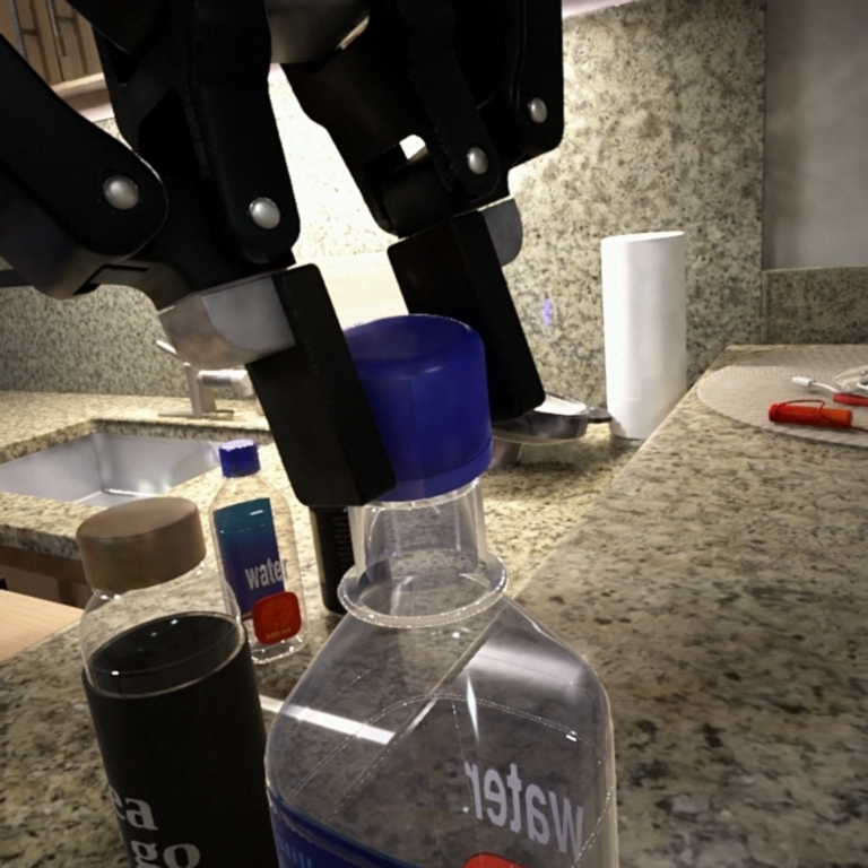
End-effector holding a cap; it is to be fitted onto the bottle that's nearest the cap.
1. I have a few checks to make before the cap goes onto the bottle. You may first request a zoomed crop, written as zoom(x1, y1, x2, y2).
zoom(260, 250, 580, 570)
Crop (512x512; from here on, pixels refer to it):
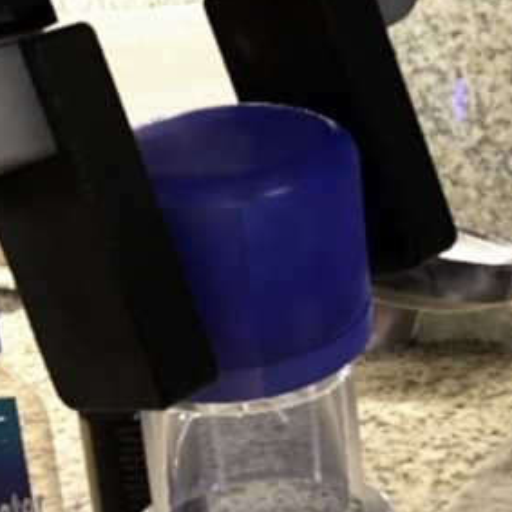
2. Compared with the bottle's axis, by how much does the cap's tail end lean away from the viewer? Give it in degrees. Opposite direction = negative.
-10
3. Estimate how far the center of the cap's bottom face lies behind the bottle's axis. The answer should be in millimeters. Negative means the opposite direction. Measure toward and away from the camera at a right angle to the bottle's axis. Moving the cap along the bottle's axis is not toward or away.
-0.3
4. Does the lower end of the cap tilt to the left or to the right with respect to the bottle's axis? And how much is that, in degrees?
1° right
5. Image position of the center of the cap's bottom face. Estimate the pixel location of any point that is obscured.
[239, 334]
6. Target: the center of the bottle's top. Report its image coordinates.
[246, 378]
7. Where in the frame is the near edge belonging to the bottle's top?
[250, 417]
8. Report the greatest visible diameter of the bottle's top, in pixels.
219
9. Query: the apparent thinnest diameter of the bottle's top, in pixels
73
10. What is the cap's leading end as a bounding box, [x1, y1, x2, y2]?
[106, 276, 373, 405]
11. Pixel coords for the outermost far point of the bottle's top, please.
[242, 344]
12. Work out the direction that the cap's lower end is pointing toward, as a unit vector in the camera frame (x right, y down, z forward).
[0.10, 0.89, 0.44]
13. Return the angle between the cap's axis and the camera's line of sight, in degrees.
62
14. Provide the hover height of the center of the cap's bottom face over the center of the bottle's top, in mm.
5.4
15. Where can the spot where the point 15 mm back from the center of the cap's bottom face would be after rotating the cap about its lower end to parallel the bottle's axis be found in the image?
[225, 206]
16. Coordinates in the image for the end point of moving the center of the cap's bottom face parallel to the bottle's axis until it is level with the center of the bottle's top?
[244, 379]
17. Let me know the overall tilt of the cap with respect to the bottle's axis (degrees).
10
